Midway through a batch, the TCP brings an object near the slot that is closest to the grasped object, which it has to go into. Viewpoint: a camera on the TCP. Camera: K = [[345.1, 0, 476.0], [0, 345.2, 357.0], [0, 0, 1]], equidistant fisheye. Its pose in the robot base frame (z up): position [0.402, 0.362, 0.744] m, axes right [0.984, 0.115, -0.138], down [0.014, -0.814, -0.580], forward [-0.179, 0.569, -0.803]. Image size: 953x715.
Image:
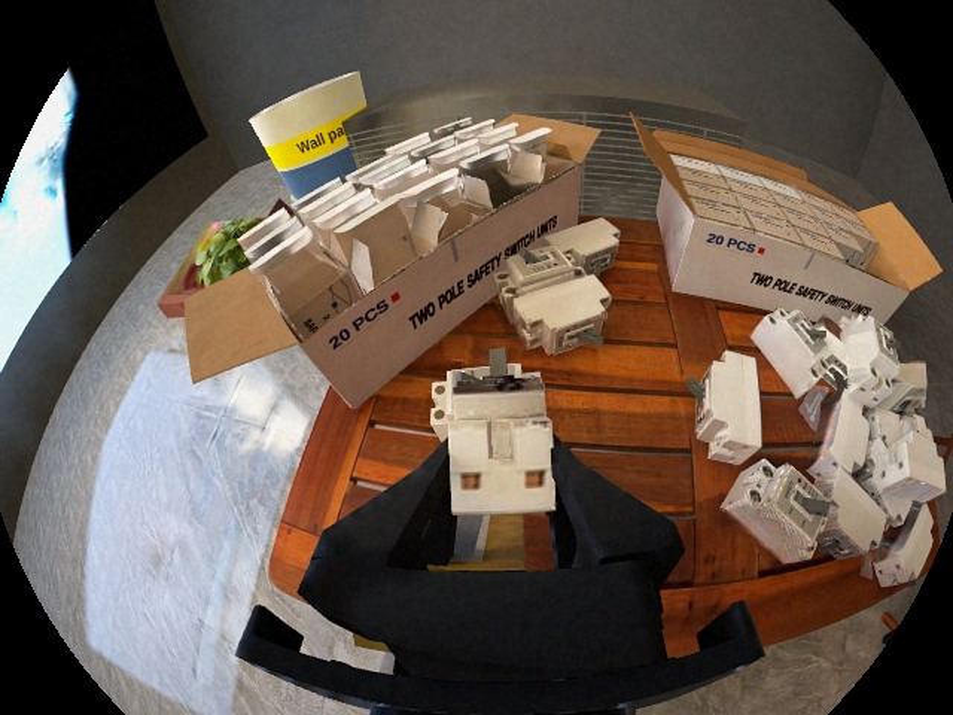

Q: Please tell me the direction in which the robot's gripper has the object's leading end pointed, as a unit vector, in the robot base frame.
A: [0.09, -0.87, -0.49]
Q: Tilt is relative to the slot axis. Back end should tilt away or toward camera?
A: away
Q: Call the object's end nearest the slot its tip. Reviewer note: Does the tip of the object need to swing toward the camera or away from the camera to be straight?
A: The tip needs to swing 4.8° toward the camera.
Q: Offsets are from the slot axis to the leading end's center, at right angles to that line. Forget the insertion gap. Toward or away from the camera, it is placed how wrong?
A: Too much toward the camera
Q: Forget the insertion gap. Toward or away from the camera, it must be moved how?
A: Away from the camera
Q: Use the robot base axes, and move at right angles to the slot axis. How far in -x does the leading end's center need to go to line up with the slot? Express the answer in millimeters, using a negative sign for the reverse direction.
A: 29.9
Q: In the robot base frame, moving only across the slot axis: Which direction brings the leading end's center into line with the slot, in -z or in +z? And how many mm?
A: Unclear from this view: somewhere between 13.0 mm -z and 2.0 mm -z. I'd look again from closer, or from another side.
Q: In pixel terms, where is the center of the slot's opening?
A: [446, 524]
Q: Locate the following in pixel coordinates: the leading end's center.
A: [505, 485]
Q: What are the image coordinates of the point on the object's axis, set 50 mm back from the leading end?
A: [499, 377]
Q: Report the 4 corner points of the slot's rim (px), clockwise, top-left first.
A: [380, 548], [429, 505], [489, 506], [473, 553]
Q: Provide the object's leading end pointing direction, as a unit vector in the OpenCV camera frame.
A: [0.06, 0.99, -0.11]
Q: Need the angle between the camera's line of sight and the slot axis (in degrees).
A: 73.7°
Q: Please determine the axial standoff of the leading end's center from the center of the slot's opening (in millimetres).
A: 20.8 mm
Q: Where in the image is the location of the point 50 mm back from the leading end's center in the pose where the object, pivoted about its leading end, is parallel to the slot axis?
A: [500, 377]
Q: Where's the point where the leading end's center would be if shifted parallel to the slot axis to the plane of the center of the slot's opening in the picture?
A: [506, 528]
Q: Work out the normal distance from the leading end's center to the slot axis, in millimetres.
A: 30.4 mm
